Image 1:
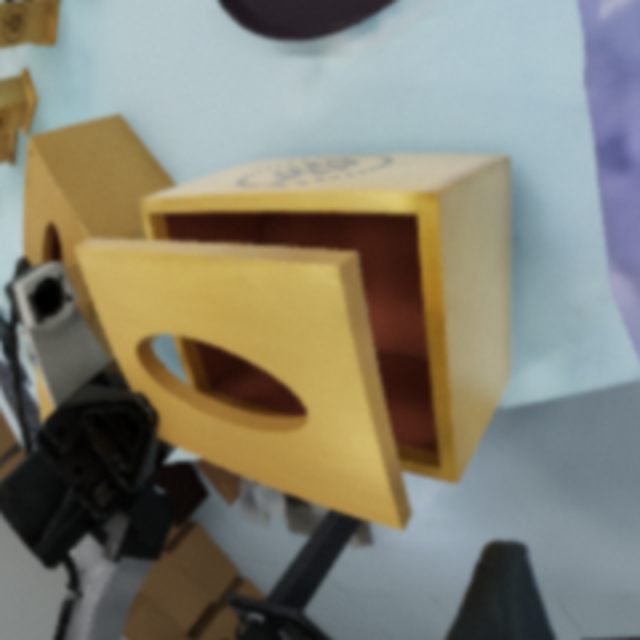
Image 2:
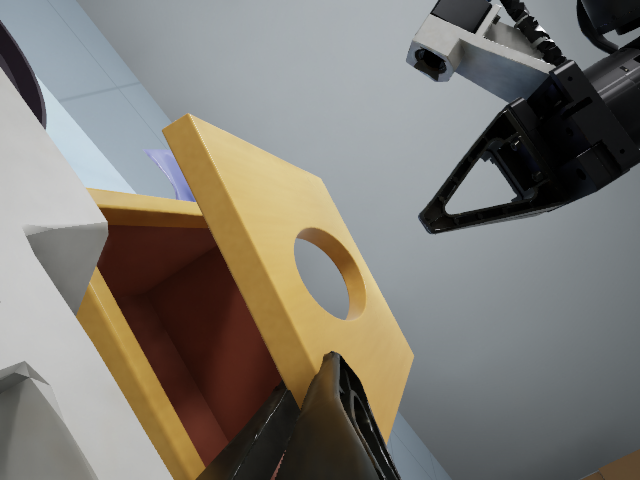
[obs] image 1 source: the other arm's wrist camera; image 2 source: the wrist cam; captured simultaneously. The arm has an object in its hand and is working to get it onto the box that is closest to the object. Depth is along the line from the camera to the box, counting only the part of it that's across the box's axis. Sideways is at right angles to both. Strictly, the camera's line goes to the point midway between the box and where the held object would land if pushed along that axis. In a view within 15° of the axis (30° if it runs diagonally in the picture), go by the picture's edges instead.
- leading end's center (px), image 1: (223, 370)
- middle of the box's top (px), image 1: (271, 334)
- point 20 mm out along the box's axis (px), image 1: (240, 357)
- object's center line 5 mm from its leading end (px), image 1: (214, 377)
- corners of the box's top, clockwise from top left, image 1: (137, 198), (438, 191), (458, 486), (196, 408)
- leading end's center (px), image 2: (316, 284)
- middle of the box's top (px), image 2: (254, 324)
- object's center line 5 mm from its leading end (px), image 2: (328, 278)
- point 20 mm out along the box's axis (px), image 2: (295, 298)
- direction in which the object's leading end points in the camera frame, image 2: [-0.86, 0.47, 0.21]
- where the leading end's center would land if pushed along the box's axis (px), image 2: (254, 323)
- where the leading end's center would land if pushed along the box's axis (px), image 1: (271, 333)

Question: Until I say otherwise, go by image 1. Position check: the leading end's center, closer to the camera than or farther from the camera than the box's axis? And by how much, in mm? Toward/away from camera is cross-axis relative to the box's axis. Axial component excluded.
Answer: 0 mm

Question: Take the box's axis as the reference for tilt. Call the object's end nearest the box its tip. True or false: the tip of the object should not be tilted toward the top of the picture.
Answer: True

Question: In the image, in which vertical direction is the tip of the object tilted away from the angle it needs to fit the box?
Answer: Up

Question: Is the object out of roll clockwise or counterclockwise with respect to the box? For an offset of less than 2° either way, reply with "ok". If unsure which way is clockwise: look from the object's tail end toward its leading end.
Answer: ok

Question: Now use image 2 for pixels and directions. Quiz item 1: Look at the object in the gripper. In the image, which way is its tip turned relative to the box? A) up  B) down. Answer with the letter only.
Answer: A

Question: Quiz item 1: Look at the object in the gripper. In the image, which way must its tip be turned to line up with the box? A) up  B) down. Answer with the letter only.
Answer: B
